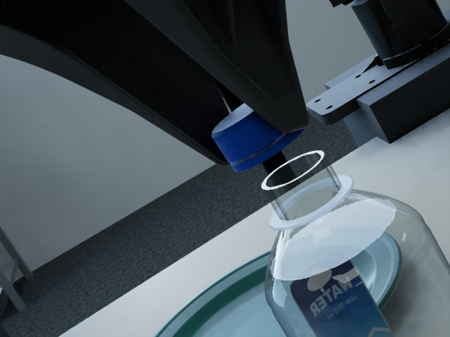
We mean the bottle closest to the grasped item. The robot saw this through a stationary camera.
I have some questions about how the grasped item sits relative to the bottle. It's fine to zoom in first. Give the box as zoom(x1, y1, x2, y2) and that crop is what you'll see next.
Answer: zoom(190, 80, 340, 230)
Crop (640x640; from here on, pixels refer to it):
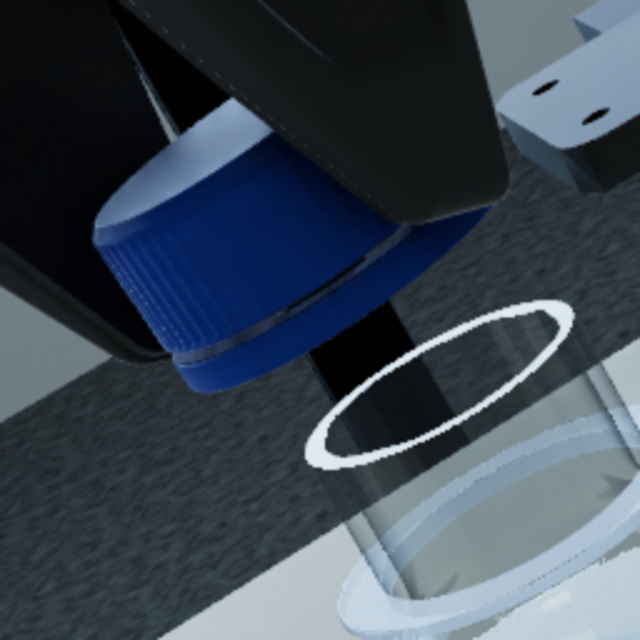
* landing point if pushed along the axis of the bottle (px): [413, 388]

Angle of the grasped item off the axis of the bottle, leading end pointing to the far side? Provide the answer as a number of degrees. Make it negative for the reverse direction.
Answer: -3.2
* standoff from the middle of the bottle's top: 10.2 mm
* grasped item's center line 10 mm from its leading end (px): [278, 176]
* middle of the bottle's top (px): [438, 383]
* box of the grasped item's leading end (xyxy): [191, 166, 511, 394]
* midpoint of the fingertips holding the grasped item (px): [323, 277]

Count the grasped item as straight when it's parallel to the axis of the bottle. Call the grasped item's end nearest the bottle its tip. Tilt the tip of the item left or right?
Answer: Left

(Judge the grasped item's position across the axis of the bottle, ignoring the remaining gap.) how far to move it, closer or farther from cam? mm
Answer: closer, 2.2 mm

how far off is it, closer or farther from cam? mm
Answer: farther, 2.2 mm
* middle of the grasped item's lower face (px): [350, 279]
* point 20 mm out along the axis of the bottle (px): [314, 167]
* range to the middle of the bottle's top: 30.7 cm
